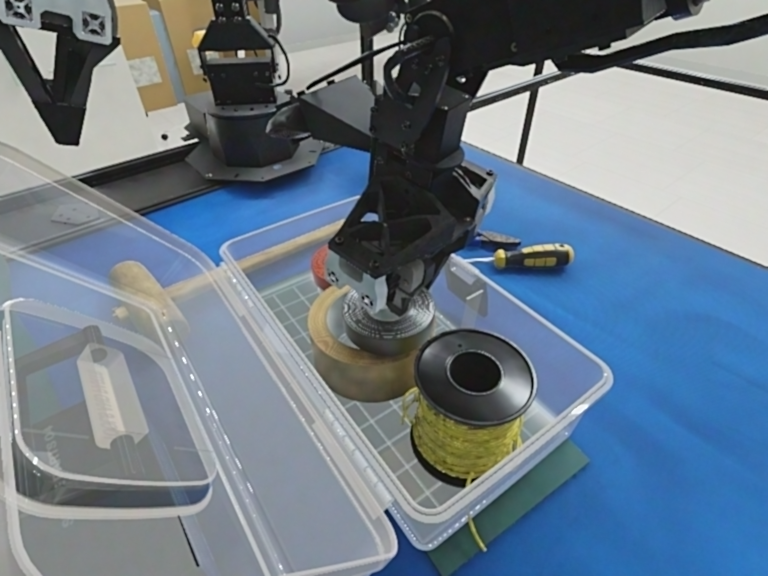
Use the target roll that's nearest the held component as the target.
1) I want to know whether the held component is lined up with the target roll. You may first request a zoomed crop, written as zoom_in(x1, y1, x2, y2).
zoom_in(220, 180, 550, 510)
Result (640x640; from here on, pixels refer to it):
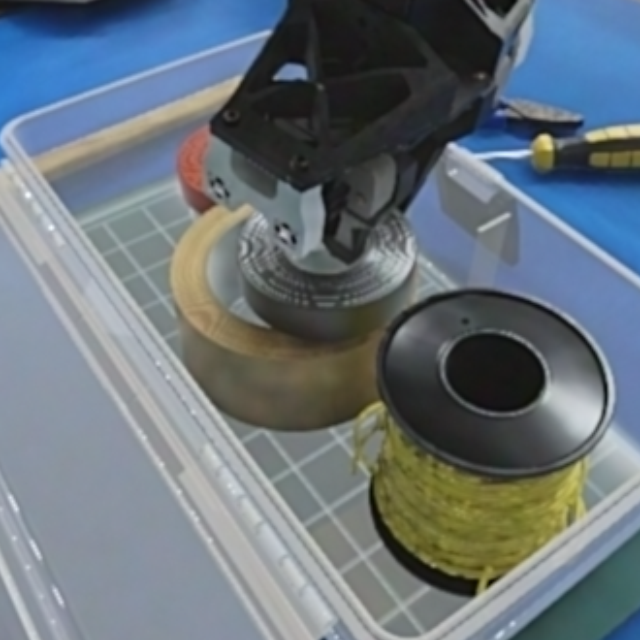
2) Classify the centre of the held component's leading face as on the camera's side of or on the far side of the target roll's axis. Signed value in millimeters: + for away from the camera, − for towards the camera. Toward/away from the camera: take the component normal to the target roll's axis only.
-9.3
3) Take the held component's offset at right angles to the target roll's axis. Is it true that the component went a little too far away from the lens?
No
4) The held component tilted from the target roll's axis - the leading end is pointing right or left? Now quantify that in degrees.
0.7° right
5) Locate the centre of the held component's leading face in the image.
(327, 274)
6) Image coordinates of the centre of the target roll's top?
(294, 263)
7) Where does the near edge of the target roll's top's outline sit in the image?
(294, 361)
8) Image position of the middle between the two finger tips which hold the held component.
(358, 240)
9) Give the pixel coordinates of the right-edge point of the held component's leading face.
(414, 272)
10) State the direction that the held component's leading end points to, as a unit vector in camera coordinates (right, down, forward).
[0.02, 0.75, 0.66]
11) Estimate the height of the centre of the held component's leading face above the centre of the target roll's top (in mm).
1.7
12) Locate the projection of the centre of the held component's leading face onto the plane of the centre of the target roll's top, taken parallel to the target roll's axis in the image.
(327, 277)
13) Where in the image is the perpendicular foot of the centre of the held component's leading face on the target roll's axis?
(294, 260)
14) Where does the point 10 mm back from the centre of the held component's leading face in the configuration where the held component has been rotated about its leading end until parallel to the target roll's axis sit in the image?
(327, 258)
